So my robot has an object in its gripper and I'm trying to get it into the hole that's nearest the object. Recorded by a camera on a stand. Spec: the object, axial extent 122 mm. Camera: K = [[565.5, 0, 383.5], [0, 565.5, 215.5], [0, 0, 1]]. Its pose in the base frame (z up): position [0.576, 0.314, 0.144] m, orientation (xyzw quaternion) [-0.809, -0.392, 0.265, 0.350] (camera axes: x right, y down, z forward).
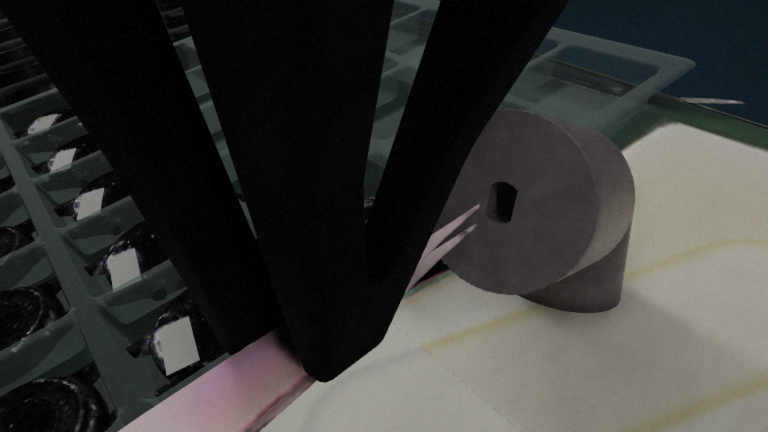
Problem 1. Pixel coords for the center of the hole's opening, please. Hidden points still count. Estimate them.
(500, 202)
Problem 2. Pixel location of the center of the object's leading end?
(477, 215)
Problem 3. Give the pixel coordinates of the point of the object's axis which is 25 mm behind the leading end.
(429, 251)
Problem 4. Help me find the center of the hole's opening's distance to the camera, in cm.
13.7 cm
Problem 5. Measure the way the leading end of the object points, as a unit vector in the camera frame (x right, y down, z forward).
[0.52, -0.29, 0.80]
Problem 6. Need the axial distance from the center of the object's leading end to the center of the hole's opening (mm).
0.9
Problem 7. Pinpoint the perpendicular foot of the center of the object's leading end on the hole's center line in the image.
(499, 202)
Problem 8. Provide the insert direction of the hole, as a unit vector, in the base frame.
[-0.30, 0.78, -0.54]
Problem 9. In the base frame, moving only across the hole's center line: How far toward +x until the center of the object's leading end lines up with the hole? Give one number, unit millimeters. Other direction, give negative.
3.6
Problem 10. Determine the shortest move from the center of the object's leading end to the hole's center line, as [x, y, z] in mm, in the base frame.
[3.6, 3.9, 3.7]
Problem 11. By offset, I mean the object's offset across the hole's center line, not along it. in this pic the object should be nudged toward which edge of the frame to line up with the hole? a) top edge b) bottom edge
a
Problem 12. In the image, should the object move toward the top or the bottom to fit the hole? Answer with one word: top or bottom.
top
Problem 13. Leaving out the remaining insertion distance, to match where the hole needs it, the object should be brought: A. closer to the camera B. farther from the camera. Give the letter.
A
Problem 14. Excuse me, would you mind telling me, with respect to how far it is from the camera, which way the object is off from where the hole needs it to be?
Too far from the camera
